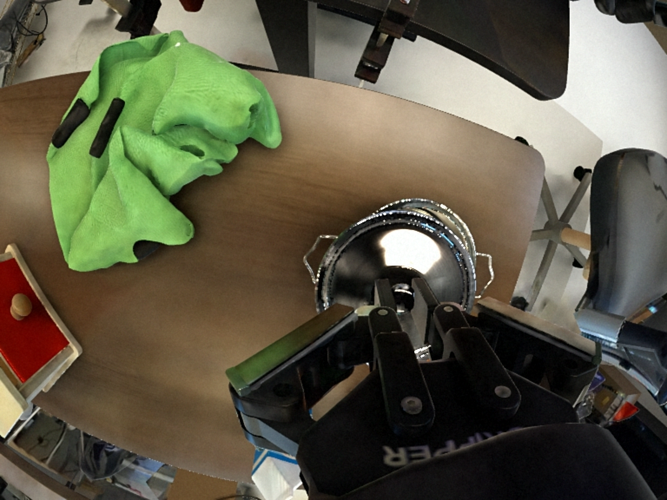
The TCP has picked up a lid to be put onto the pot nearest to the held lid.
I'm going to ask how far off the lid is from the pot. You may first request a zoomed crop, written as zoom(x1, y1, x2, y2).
zoom(180, 140, 540, 500)
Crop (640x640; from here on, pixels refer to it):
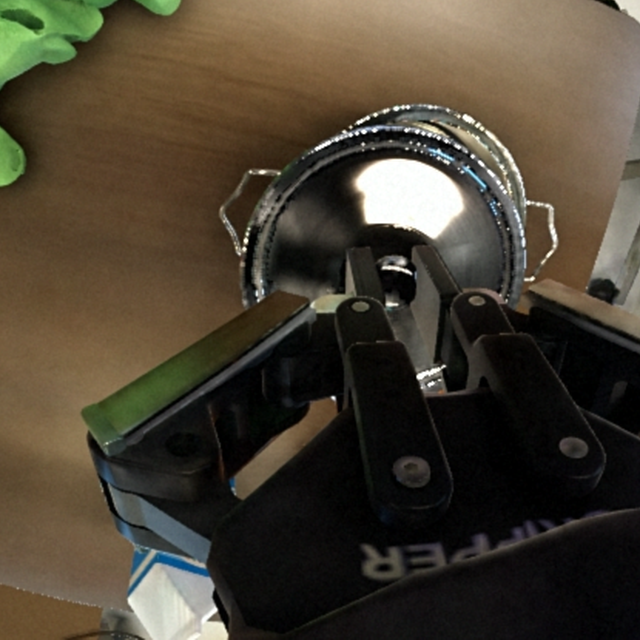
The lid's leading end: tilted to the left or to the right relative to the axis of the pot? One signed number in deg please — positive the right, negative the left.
+7.3
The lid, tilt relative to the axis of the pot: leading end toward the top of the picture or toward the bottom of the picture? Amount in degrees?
Down, 7.2 degrees
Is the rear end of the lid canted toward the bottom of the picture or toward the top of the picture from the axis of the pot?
Up
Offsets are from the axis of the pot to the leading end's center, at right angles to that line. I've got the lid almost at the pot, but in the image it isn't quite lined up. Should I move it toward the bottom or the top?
top
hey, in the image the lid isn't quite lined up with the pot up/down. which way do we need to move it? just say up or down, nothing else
up
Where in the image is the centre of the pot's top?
(414, 236)
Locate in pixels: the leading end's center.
(387, 273)
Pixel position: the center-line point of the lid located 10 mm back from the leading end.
(392, 282)
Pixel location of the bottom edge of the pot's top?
(402, 350)
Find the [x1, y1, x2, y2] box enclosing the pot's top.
[285, 105, 527, 350]
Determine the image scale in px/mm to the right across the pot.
2.4
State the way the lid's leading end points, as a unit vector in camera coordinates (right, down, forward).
[0.05, -0.13, 0.99]
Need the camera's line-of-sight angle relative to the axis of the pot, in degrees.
27.3 degrees
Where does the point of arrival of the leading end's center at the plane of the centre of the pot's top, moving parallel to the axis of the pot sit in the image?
(369, 248)
